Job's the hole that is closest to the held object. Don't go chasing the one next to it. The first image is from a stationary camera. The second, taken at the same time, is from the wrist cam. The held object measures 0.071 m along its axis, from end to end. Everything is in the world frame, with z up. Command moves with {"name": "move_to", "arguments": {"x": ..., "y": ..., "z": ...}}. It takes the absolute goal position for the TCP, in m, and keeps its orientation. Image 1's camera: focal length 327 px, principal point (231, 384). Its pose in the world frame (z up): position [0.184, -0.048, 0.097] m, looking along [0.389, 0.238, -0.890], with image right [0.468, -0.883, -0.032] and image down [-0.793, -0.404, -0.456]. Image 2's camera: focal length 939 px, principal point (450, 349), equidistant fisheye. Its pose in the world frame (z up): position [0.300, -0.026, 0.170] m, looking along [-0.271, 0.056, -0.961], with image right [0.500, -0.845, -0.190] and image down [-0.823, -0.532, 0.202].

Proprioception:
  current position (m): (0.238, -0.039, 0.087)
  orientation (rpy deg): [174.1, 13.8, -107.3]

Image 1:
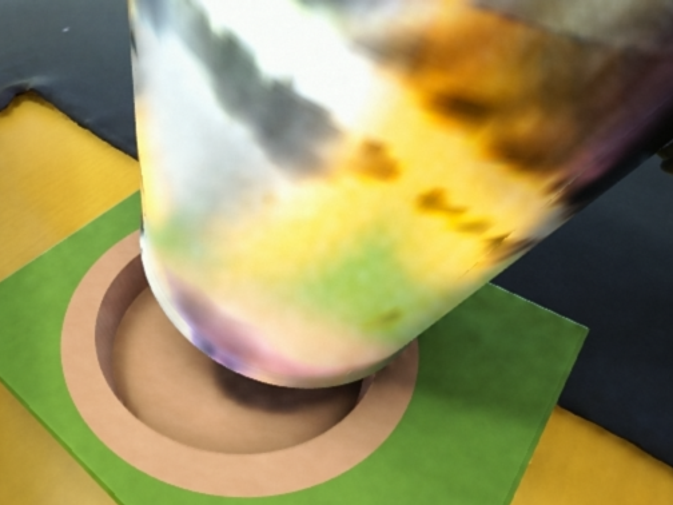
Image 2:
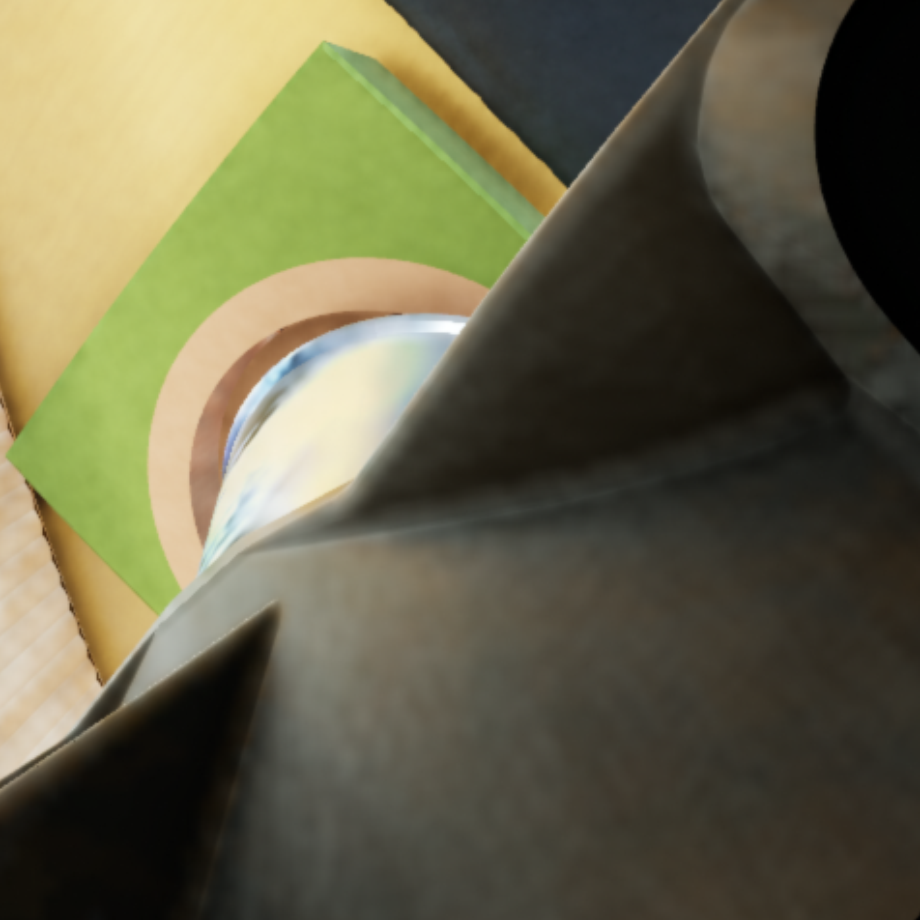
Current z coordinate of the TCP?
0.087
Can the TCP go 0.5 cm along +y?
{"name": "move_to", "arguments": {"x": 0.238, "y": -0.034, "z": 0.087}}
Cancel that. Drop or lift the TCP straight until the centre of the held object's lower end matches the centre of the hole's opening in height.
{"name": "move_to", "arguments": {"x": 0.238, "y": -0.039, "z": 0.073}}
